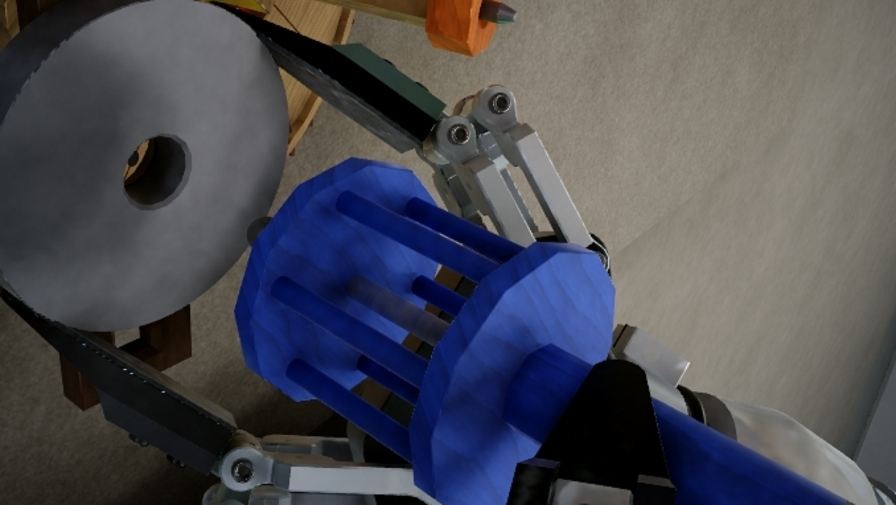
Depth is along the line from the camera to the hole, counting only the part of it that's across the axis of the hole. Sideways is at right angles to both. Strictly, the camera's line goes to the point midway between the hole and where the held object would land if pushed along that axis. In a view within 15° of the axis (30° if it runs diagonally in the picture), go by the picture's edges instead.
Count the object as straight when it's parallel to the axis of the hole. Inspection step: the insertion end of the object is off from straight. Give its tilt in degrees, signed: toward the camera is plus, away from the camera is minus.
-4°
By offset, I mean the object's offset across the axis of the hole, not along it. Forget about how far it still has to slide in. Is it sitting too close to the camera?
No
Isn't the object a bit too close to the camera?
No
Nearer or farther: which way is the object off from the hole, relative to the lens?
Farther
